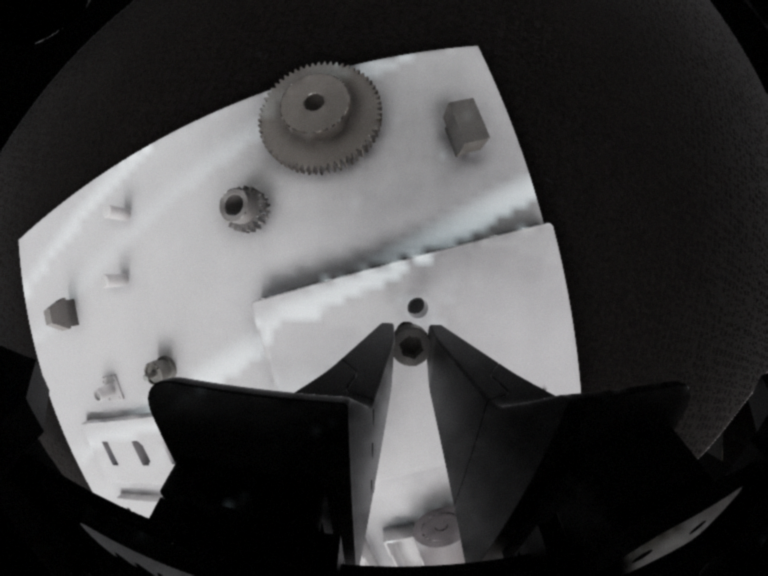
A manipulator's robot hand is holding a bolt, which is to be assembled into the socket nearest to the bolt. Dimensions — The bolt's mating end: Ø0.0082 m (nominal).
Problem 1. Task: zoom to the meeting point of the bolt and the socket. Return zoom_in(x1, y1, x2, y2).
zoom_in(340, 260, 440, 360)
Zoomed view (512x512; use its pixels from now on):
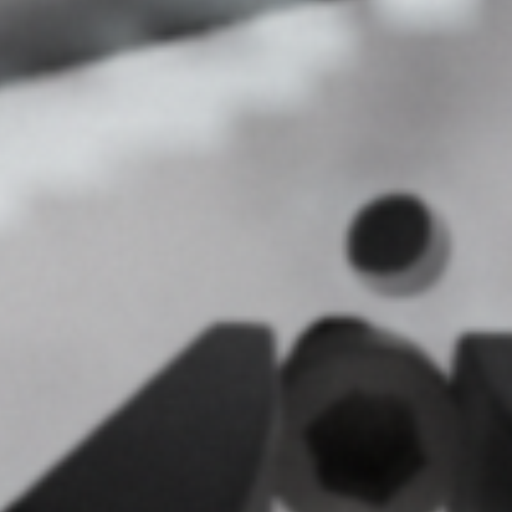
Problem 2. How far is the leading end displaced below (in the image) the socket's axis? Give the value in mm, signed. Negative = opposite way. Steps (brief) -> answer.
Leading end at [339, 366], socket at [399, 244]
Gap along the axis ≈ 14.9 mm
Pushed straight in, it lands at [327, 334]
Its miss has a component of 89.8 px toward the bottom of the picture
Scale that way ≈ 11.41 px/mm
Offset = 89.8 / 11.41 = 7.9 mm
Answer: 7.9
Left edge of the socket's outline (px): [347, 244]
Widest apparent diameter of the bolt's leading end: 107 px
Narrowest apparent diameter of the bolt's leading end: 102 px
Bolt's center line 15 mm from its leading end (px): [352, 404]
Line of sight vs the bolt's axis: 11°
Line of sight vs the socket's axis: 9°
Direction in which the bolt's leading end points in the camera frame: [0.01, -0.04, 1.00]
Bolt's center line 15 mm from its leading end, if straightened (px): [354, 406]
